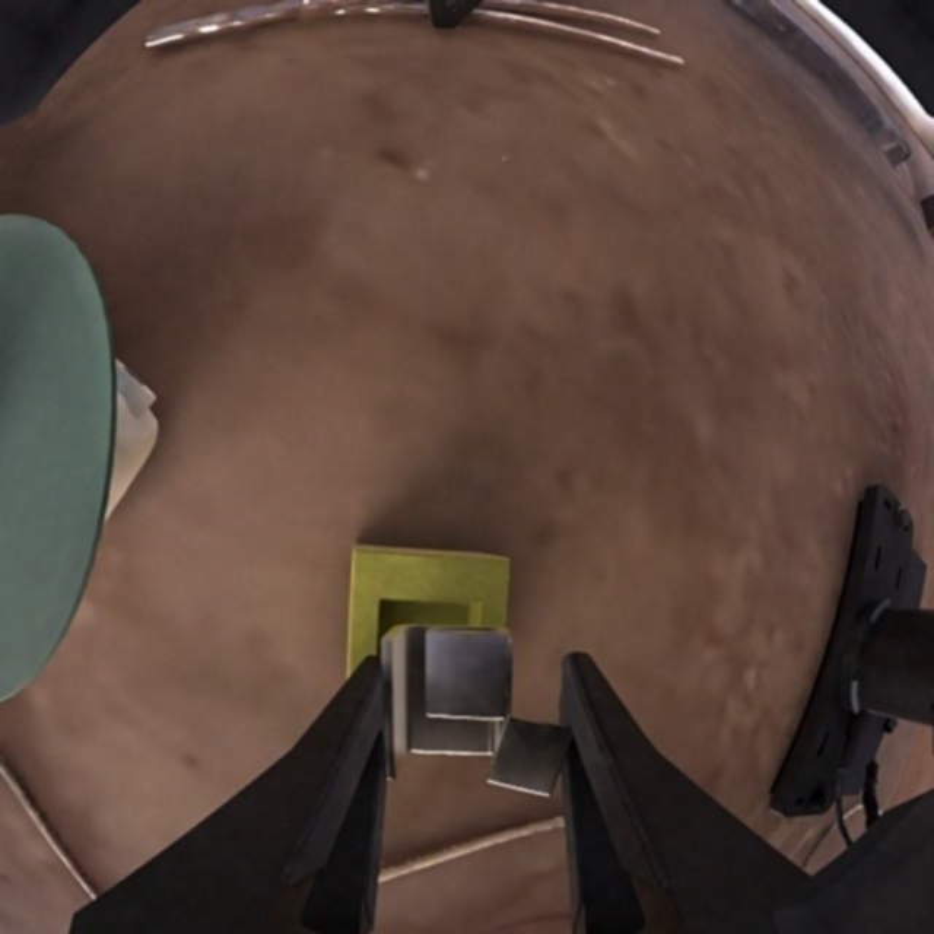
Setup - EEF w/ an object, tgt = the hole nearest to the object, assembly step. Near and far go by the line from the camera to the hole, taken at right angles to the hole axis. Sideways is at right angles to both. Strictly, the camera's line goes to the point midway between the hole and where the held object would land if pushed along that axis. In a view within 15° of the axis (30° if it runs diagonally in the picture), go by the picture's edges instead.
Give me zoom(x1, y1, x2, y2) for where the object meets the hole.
zoom(300, 510, 550, 760)
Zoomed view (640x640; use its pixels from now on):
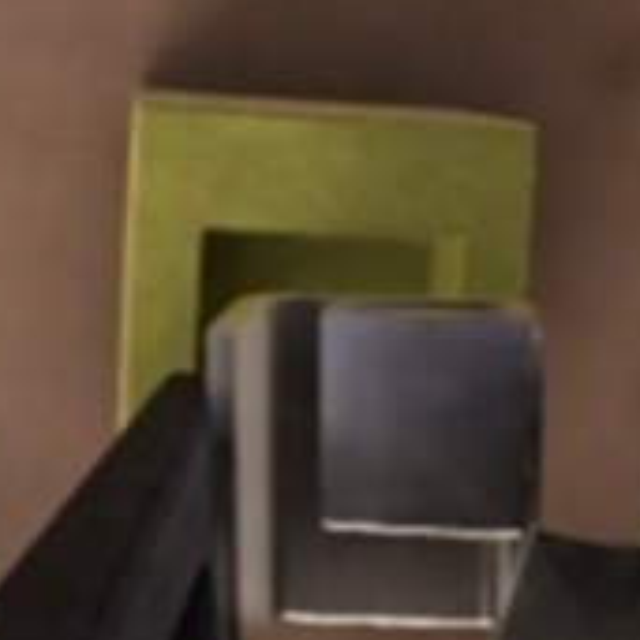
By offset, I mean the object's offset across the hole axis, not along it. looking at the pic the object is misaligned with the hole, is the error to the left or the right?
to the right
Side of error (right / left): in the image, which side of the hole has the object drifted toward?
Right
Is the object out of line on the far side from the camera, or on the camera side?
On the far side from the camera, 4.4 mm.
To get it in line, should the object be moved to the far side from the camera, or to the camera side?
To the camera side, 4.4 mm.
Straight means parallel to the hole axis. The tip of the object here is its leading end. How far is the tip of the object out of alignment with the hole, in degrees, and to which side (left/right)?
12.2 degrees, right
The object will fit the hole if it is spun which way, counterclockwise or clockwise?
clockwise
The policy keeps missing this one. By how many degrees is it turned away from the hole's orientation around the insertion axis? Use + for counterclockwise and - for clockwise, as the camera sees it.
2.9°
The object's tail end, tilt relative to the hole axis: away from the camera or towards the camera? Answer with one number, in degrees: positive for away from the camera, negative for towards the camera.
-10.4
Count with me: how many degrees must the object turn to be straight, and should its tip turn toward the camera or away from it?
10.4 degrees, toward the camera.
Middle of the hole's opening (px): (326, 389)
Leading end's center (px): (385, 461)
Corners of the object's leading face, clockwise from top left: (254, 291), (520, 296), (513, 615), (257, 607)
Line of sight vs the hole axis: 19.2°
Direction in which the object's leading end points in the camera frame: [0.02, 0.17, 0.98]
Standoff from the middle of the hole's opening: 13.7 mm
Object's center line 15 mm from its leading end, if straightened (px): (426, 521)
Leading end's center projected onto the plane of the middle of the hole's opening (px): (356, 418)
